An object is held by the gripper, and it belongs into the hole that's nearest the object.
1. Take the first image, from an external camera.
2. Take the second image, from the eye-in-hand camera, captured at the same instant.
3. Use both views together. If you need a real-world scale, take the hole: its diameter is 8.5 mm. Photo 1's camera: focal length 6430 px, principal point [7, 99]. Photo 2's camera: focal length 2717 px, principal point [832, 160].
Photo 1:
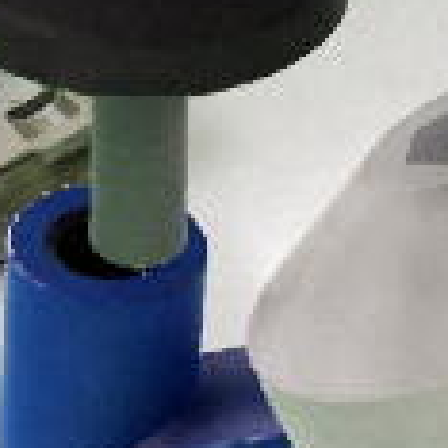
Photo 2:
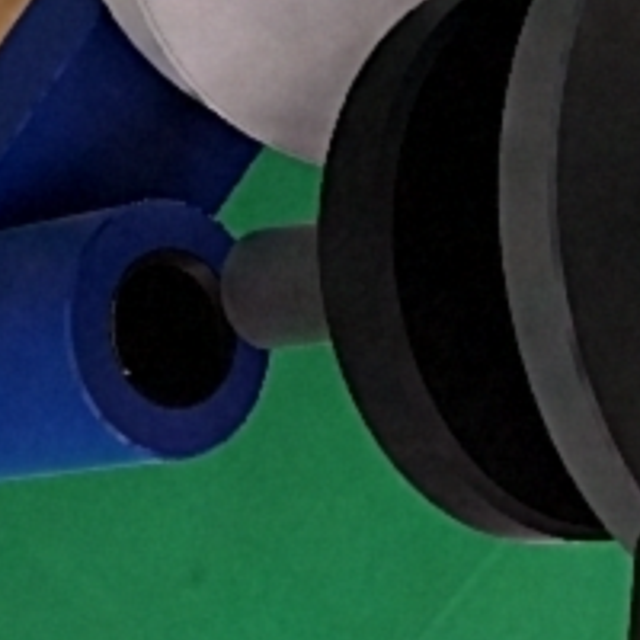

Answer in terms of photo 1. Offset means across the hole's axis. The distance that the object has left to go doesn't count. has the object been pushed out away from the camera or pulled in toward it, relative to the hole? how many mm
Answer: pulled in toward the camera, 4.7 mm

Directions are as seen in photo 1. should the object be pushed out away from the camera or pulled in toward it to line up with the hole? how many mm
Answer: pushed out away from the camera, 4.7 mm

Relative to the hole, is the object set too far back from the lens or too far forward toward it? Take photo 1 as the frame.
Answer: Too far forward toward the lens, 4.7 mm.

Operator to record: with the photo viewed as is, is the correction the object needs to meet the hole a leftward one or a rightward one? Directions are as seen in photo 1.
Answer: Leftward

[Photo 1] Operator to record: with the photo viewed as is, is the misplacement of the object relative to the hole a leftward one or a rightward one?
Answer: Rightward

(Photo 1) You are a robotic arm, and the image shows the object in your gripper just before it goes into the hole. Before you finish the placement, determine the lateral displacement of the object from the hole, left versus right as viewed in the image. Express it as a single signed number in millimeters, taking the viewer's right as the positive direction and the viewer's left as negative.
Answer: +2.5 mm

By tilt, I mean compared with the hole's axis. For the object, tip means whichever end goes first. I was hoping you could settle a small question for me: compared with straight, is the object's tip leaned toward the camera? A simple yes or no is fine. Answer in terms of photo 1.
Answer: Yes

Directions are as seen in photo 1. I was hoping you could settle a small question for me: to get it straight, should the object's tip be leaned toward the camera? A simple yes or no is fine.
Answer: No

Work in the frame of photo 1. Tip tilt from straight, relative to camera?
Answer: 2° toward the camera.
